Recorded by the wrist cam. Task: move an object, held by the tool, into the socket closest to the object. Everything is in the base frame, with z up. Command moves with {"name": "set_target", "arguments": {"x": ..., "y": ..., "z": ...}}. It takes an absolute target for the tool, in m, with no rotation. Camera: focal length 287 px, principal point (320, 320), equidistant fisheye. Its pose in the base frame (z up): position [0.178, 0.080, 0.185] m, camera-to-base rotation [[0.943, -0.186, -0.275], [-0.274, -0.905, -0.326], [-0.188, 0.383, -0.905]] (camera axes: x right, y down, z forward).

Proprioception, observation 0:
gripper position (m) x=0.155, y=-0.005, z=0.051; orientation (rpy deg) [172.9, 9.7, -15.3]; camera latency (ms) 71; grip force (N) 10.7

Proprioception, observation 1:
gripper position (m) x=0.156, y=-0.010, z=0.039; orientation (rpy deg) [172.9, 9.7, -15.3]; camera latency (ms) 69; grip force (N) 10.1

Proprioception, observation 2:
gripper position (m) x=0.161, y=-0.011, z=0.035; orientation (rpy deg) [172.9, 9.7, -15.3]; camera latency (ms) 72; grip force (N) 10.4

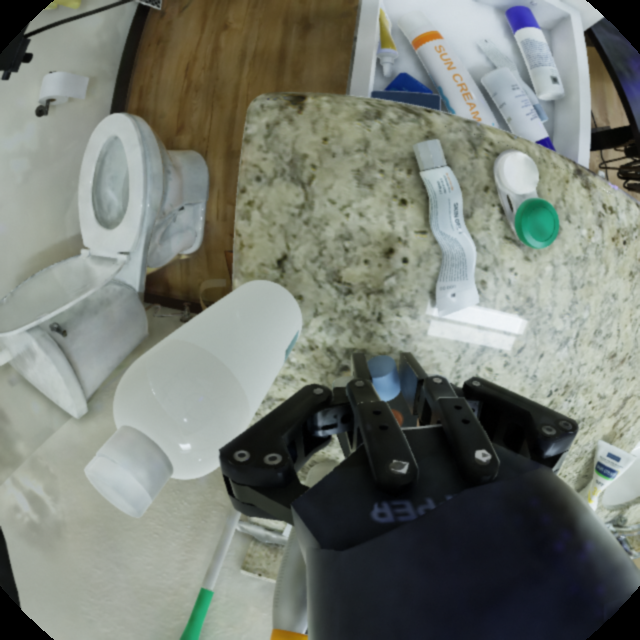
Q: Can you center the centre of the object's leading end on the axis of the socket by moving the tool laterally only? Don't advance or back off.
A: {"name": "set_target", "arguments": {"x": 0.158, "y": -0.011, "z": 0.046}}
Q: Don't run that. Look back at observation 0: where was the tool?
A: x=0.155, y=-0.005, z=0.051
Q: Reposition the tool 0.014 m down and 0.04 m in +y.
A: {"name": "set_target", "arguments": {"x": 0.161, "y": 0.029, "z": 0.021}}
